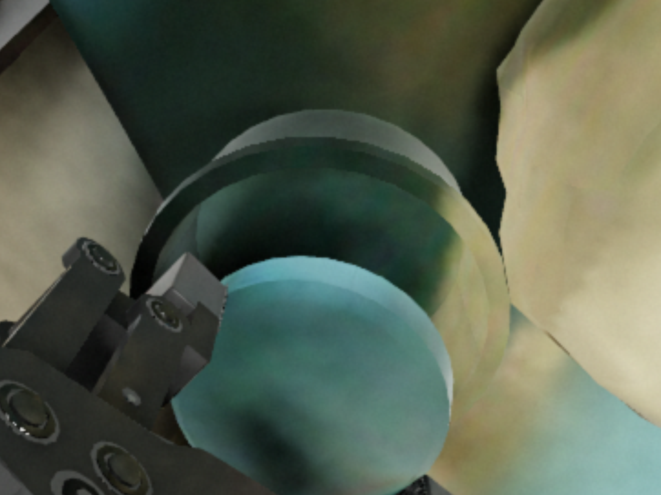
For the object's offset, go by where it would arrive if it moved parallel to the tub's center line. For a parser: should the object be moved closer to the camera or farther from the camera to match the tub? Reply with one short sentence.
It should be moved farther from the camera.
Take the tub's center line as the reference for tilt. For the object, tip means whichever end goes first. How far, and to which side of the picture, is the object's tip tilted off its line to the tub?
6° to the right
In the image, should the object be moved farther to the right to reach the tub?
No
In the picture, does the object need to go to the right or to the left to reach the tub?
It needs to go to the left.
